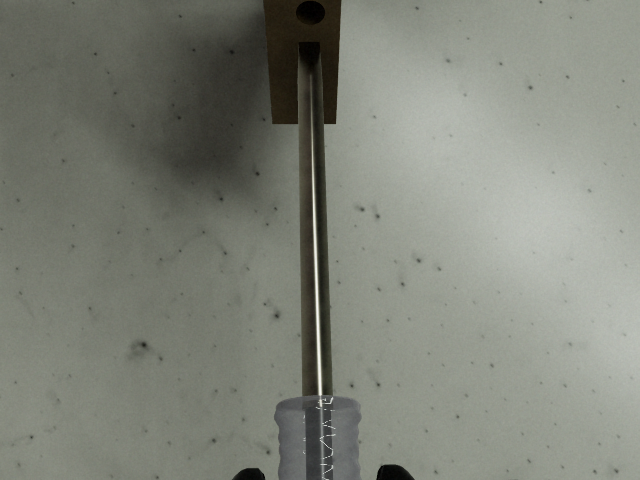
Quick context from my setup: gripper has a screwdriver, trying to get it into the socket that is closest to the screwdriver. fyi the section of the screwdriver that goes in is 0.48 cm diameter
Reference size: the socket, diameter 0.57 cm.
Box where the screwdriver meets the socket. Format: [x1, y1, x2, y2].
[190, 0, 440, 250]
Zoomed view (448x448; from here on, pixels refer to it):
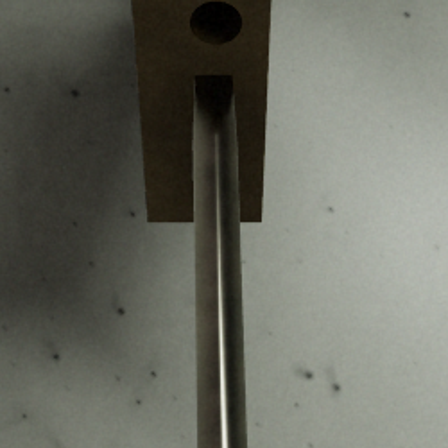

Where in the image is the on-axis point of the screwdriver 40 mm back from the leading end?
x=221, y=399

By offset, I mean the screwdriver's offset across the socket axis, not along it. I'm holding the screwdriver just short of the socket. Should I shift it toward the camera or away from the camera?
I should shift it toward the camera.

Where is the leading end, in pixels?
x=213, y=76

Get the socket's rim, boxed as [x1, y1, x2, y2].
[189, 1, 242, 44]

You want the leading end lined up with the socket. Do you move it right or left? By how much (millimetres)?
0 mm

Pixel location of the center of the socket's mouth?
x=216, y=23

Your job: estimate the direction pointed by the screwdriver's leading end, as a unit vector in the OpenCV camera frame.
[-0.03, -0.91, 0.42]

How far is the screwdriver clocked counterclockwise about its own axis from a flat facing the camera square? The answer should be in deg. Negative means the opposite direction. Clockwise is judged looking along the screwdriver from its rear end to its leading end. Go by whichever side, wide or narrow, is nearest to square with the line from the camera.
-1

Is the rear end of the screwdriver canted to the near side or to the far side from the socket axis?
far side

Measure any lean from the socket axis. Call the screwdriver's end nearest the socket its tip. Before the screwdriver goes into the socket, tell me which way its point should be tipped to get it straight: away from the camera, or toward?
Away

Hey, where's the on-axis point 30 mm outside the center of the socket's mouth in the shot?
x=215, y=231

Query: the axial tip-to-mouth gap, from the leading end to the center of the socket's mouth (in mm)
2 mm

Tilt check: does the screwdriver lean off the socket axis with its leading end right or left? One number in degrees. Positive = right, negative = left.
-1

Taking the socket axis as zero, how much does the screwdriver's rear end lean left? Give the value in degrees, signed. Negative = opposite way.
-1

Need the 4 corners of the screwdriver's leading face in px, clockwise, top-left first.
x=194, y=72, x=232, y=72, x=232, y=80, x=194, y=80

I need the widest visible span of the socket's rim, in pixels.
53 px

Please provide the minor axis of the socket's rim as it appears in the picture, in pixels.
43 px

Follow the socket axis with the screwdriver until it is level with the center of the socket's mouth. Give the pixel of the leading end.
x=213, y=62
